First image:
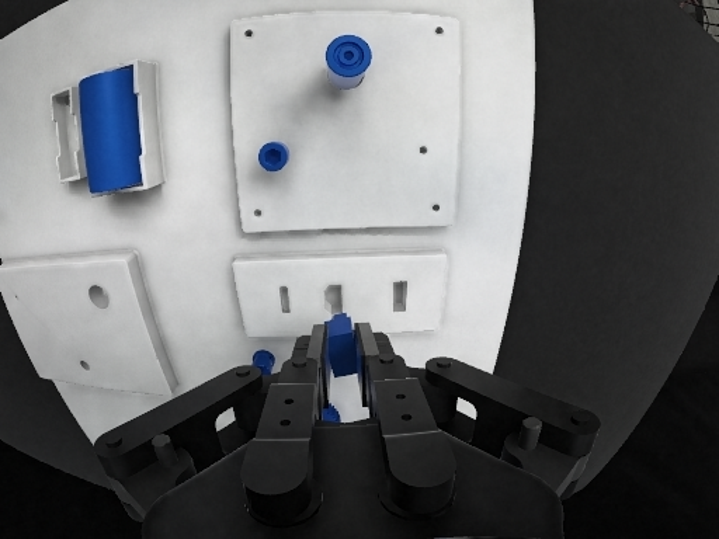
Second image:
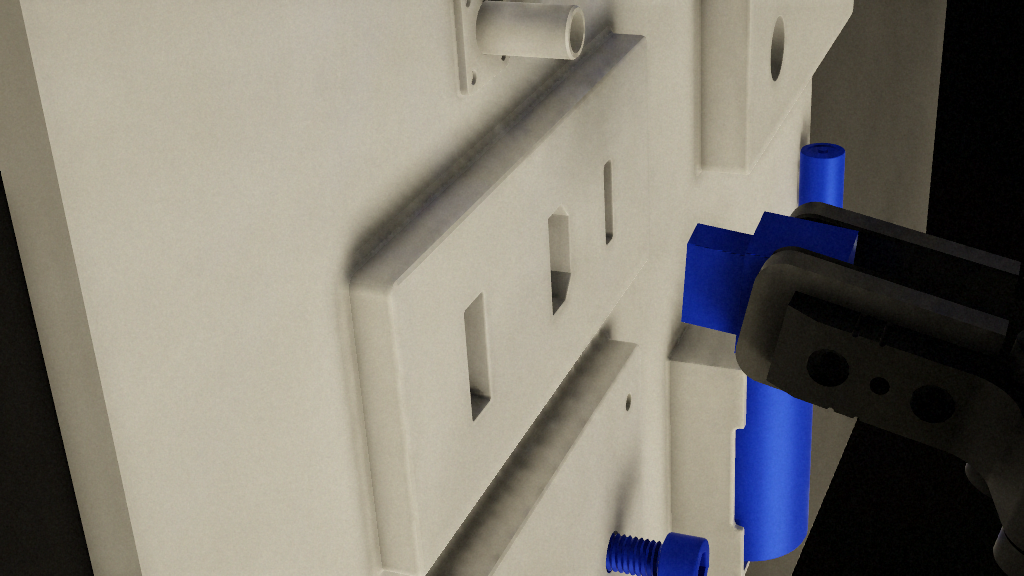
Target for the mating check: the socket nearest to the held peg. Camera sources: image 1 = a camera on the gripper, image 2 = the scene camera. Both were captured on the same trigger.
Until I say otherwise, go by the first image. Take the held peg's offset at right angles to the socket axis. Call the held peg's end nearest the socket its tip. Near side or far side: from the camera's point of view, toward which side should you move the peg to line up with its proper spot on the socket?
Near side
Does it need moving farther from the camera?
No.
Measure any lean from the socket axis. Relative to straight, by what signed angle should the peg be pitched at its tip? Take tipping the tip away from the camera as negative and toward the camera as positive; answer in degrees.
+7°
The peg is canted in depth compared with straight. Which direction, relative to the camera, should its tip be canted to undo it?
Toward the camera
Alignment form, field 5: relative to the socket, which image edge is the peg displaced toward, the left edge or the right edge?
Right edge
